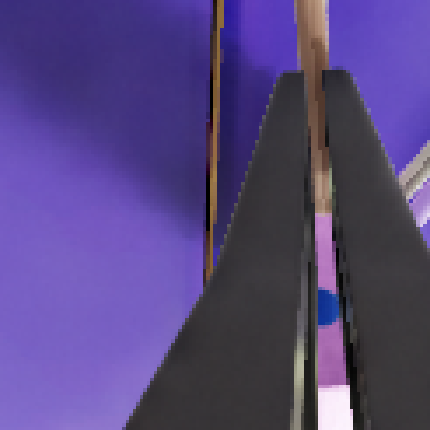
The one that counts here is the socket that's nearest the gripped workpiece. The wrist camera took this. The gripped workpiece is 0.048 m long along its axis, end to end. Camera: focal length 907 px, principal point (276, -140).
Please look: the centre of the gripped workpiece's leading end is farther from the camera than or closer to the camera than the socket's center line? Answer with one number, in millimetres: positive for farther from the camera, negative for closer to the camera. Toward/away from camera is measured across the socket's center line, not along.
3

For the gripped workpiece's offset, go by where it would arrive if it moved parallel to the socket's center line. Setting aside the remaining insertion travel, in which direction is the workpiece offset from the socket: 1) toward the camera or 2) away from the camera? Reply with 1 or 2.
2

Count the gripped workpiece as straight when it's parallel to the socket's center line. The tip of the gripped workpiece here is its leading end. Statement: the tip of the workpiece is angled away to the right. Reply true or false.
true

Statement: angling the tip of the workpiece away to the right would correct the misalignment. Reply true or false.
false

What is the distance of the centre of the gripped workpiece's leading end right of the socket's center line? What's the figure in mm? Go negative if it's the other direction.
-1

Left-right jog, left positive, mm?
-1 mm
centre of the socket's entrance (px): (318, 306)
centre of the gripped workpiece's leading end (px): (323, 203)
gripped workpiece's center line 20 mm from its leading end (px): (315, 81)
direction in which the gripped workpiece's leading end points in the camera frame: [0.08, 0.91, 0.40]
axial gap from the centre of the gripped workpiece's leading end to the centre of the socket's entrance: 16 mm
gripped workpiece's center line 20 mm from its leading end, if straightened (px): (339, 82)
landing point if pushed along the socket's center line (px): (313, 288)
